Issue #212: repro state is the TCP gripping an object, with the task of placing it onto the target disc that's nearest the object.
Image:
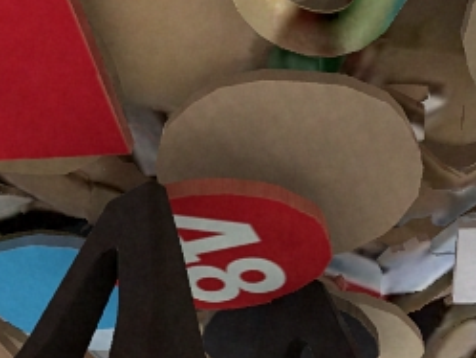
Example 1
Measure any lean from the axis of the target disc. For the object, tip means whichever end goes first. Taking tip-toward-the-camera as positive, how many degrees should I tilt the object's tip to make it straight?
-6 degrees
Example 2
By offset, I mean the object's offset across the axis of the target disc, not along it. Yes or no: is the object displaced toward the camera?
No
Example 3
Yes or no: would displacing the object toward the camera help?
Yes
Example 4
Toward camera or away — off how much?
15.6 mm away from the camera.
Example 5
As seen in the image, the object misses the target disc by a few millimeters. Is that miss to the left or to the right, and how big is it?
To the left, 15.9 mm
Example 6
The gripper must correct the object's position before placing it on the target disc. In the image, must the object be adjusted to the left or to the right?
To the right
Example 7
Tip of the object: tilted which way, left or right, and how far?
7° to the left
